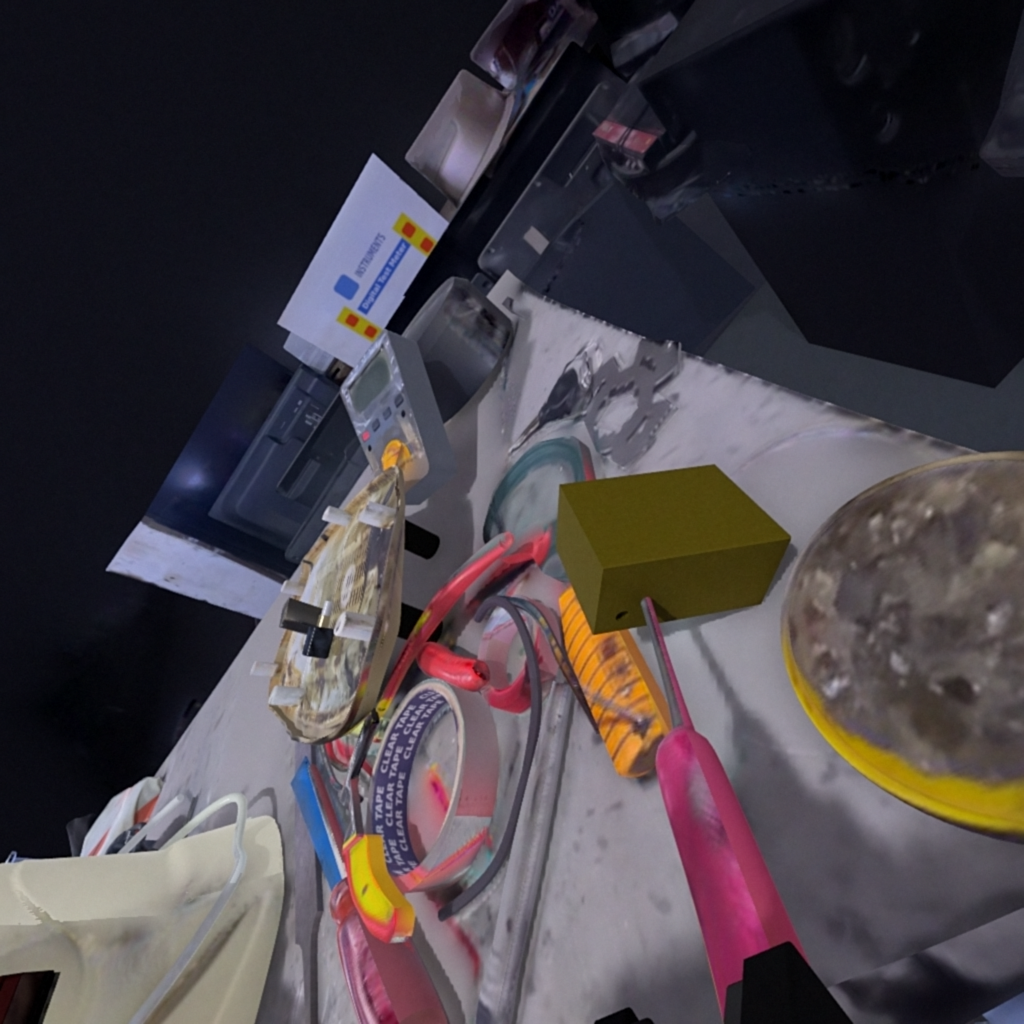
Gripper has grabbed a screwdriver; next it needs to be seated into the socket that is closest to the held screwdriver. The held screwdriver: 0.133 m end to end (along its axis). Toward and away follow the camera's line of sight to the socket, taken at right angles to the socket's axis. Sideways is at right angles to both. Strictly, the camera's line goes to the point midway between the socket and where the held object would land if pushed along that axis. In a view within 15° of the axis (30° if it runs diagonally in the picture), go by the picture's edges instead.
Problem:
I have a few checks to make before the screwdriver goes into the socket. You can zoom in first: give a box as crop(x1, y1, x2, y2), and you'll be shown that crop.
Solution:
crop(600, 540, 730, 670)
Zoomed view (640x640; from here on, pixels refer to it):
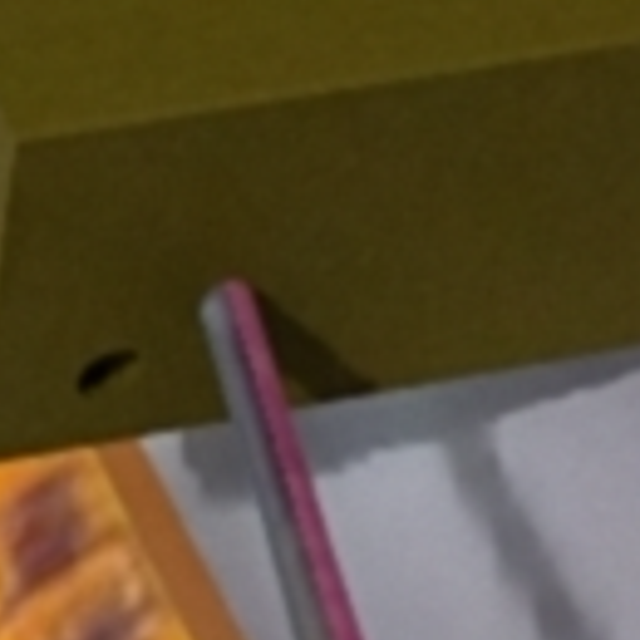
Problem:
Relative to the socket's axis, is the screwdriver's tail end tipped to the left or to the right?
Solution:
Left
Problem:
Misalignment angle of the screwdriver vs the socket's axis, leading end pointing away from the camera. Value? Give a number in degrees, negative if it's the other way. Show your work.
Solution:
If it were straight, the screwdriver would be seen about 55° from end-on
It's seen about 36° from end-on
Its tail end leans 55 - 36 = 19° nearer to the camera, so its leading end points further from the camera
Answer: 19
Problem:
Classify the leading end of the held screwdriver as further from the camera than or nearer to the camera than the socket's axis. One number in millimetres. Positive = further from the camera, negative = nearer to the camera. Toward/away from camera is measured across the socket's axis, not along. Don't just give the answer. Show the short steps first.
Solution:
Leading end at (226,304), socket at (110,374)
Gap along the axis ≈ 1.7 mm
Pushed straight in, it lands at (216,286)
Its miss has a component of 31.9 px nearer to the camera
Scale that way ≈ 8.36 px/mm
Offset = 31.9 / 8.36 = 3.8 mm
Answer: -3.8
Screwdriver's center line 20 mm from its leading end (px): (291,489)
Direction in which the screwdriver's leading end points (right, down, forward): [0.06, -0.40, 0.91]
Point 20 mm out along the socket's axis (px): (228,606)
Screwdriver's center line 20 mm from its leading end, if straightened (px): (360,537)
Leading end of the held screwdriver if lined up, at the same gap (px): (119,392)
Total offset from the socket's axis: 10.3 mm
